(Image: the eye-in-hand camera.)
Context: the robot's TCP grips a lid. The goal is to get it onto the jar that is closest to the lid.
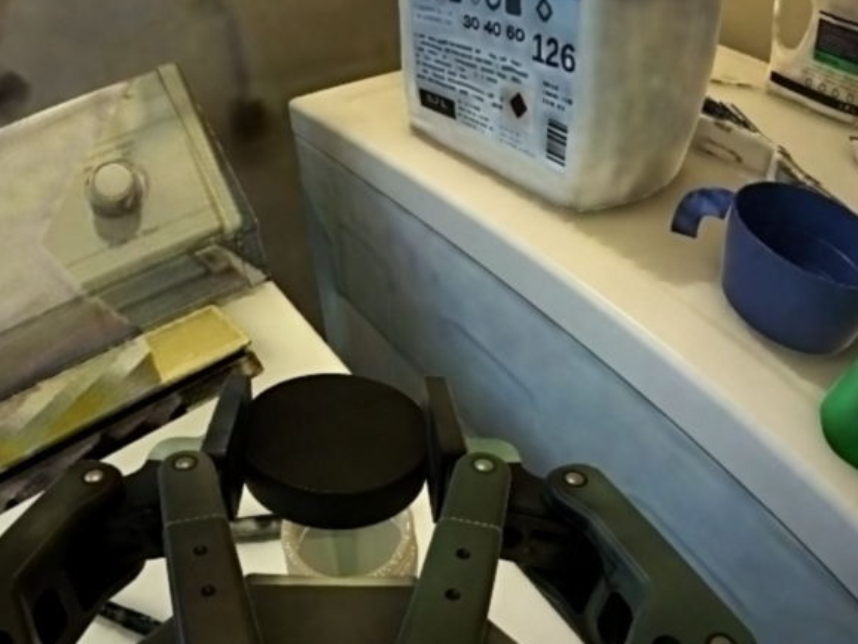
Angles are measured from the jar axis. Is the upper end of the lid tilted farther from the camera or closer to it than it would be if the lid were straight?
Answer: farther
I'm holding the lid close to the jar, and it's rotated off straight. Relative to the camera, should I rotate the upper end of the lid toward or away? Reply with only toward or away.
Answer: toward
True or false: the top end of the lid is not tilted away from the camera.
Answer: False
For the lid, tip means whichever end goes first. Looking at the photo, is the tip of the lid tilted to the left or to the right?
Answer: To the left.
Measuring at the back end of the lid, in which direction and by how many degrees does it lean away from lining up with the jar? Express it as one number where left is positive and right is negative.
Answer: -9°
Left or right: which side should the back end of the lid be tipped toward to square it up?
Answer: Left
